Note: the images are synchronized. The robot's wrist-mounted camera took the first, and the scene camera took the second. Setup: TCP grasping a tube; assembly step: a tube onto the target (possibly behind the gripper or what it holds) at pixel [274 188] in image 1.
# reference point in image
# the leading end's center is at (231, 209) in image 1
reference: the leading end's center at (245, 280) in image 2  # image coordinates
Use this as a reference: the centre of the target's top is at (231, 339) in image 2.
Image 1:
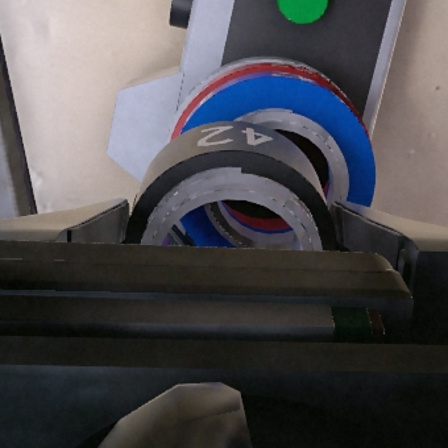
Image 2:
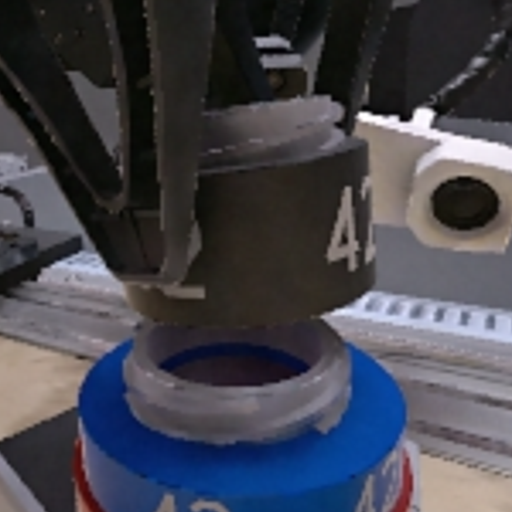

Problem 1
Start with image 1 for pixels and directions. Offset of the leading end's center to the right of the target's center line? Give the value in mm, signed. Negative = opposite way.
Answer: -12.3
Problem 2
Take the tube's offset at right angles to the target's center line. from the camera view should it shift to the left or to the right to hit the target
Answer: to the right
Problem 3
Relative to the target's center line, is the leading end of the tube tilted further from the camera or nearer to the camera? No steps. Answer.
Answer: nearer
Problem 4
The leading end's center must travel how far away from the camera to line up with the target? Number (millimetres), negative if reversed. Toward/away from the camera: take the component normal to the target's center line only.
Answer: -3.2
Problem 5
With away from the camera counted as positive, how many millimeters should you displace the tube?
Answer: -3.2 mm
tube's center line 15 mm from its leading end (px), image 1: (231, 232)
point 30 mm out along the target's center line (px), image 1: (280, 220)
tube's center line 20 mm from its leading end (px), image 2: (234, 185)
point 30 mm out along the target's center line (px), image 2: (226, 184)
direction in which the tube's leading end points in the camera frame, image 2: [0.14, 0.97, 0.20]
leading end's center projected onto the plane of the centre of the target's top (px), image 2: (246, 313)
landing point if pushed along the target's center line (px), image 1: (231, 202)
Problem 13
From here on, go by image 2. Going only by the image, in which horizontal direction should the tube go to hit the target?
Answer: Leftward
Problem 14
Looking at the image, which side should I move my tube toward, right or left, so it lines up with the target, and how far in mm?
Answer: Left, 3.0 mm
